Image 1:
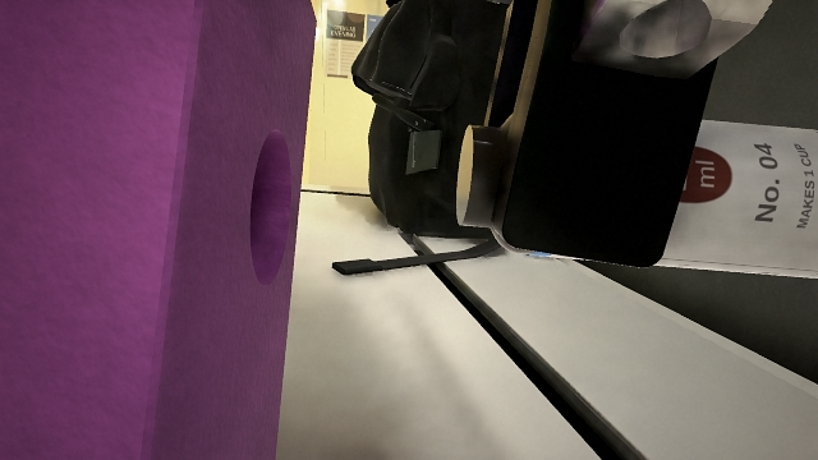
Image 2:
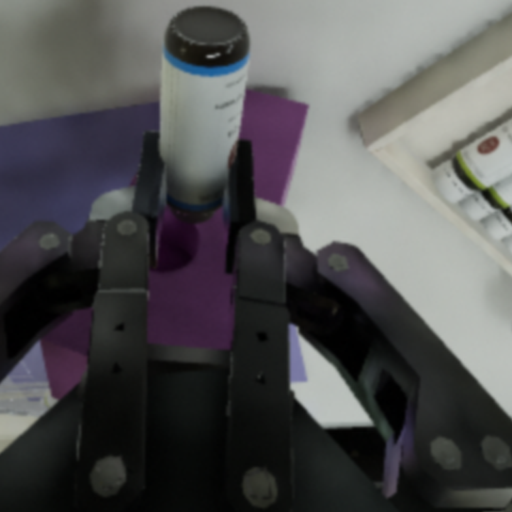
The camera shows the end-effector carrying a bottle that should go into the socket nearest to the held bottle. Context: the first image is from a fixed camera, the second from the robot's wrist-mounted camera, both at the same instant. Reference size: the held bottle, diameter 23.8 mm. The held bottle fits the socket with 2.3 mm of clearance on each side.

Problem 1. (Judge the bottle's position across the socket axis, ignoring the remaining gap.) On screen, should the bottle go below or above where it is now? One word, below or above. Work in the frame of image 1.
below

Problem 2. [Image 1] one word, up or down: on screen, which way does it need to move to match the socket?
down

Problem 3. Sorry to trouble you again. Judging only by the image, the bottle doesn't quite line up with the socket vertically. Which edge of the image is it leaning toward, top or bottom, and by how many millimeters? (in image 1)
Top, 8.2 mm

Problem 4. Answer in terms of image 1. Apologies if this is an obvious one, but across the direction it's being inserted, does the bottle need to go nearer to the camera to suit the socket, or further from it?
further
